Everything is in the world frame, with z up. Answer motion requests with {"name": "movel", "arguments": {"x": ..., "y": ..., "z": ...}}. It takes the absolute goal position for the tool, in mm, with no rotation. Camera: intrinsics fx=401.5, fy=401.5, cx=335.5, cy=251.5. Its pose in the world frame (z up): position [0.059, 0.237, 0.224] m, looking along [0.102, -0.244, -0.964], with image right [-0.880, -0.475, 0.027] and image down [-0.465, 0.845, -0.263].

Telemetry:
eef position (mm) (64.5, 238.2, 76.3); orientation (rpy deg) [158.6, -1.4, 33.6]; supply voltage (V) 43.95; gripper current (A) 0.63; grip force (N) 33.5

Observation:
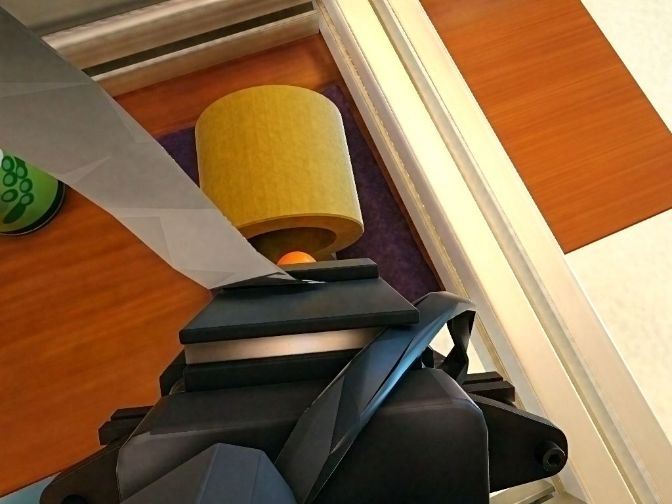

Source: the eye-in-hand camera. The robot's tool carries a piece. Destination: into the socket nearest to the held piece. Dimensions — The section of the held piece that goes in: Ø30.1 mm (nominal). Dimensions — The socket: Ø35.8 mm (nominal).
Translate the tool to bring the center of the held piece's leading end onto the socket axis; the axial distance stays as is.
{"name": "movel", "arguments": {"x": 66.4, "y": 239.7, "z": 62.6}}
